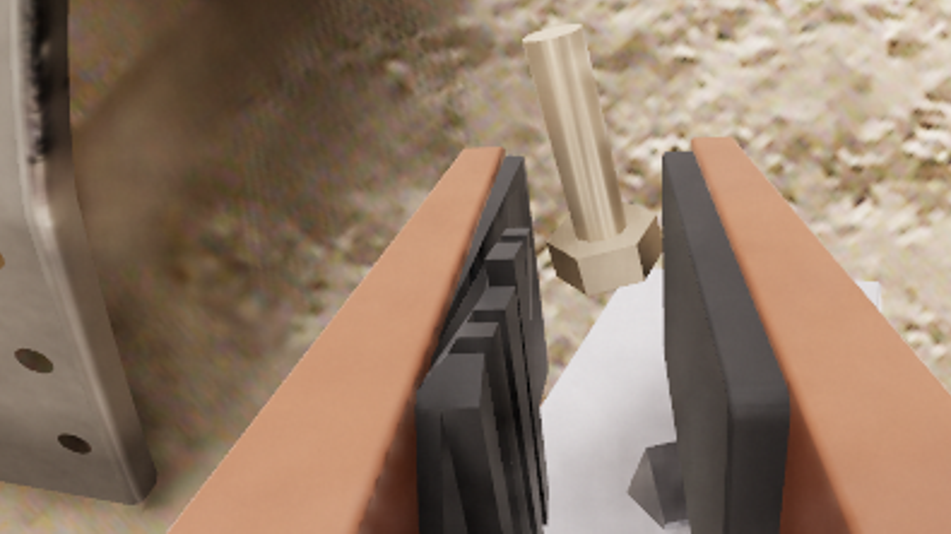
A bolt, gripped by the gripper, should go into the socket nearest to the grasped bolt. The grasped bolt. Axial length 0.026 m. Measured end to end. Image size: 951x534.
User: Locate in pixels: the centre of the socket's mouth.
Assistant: (683, 479)
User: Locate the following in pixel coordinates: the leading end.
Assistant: (609, 262)
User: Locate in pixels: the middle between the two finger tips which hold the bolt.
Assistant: (602, 260)
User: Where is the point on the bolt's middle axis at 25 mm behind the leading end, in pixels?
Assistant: (554, 43)
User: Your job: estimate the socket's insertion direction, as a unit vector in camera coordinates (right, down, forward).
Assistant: [0.21, 0.89, 0.40]
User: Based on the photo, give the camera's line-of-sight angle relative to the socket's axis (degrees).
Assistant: 40 degrees
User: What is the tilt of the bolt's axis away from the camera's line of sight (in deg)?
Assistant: 59 degrees
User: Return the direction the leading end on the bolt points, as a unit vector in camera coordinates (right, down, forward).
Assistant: [0.22, 0.89, 0.40]
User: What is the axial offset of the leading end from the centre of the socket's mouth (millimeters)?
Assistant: 31.7 mm
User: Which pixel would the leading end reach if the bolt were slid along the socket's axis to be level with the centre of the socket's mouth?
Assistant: (659, 464)
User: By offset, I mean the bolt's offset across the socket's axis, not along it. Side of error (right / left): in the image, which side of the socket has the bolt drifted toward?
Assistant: Left
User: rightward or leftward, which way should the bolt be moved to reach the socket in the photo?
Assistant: rightward
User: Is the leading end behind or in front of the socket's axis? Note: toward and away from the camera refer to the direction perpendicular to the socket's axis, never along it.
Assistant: Behind
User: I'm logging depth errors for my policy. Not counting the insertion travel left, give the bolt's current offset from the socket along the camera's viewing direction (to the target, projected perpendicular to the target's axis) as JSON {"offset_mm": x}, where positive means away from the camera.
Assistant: {"offset_mm": 3.1}
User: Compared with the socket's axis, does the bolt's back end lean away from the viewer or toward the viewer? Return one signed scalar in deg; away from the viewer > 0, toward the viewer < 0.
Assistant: 0
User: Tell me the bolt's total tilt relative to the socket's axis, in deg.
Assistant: 0 degrees
